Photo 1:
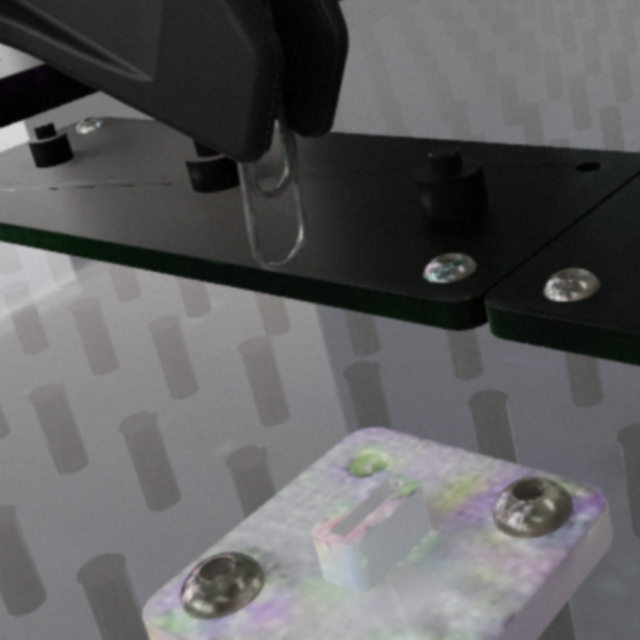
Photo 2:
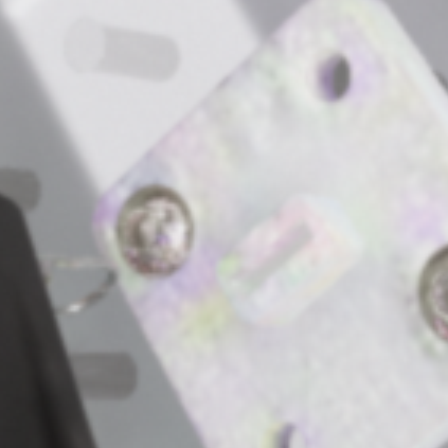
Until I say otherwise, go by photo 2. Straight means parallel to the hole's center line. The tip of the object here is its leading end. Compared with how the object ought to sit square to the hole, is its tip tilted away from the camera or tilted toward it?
Toward it

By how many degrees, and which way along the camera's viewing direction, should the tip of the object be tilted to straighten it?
5.6° away from the camera

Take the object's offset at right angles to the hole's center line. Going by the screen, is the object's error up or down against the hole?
The error is down on the screen.

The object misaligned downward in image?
Yes

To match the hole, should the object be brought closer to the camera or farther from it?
Farther

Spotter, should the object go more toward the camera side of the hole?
No

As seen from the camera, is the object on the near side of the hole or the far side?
near
